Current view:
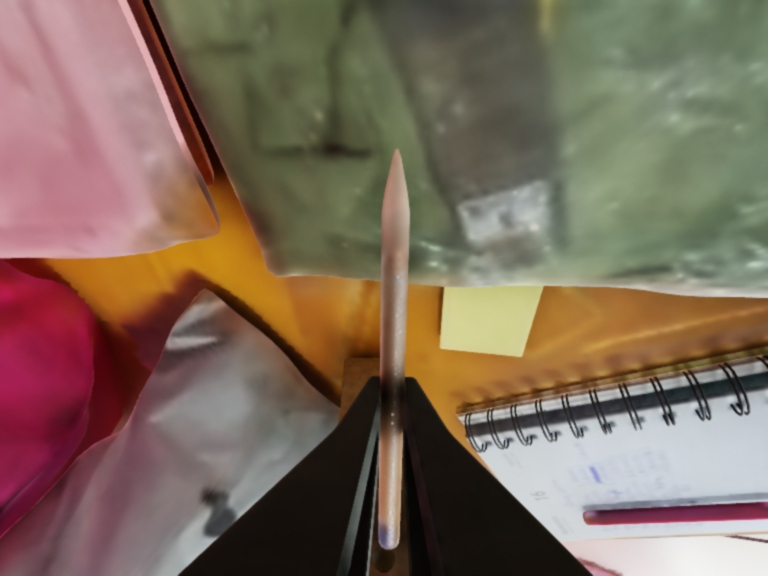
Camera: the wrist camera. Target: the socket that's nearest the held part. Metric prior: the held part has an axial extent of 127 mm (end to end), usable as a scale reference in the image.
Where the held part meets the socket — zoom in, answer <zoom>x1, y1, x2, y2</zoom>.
<zoom>320, 446, 450, 576</zoom>
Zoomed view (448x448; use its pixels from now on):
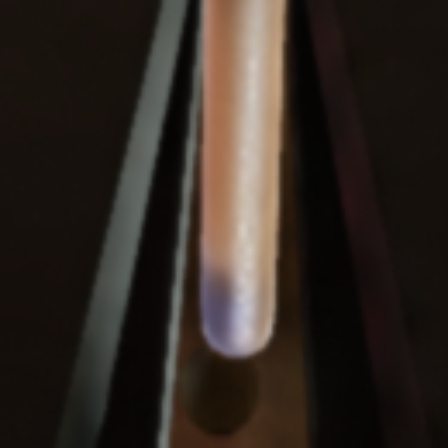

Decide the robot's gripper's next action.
Tilt the held part's tail end 22 degrees toward the camera, pivoting on its leading end. Shift the held part 0.18 cm left and 0.35 cm toward the camera. Then slide it straight in.
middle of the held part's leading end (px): [237, 333]
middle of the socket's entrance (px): [219, 386]
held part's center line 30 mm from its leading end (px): [242, 88]

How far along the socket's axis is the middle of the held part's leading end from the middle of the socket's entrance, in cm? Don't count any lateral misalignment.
Hard to tell from nearly end-on: probably 0.00 to 0.60 cm. A look from the side would help.
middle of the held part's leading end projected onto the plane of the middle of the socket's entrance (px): [236, 345]
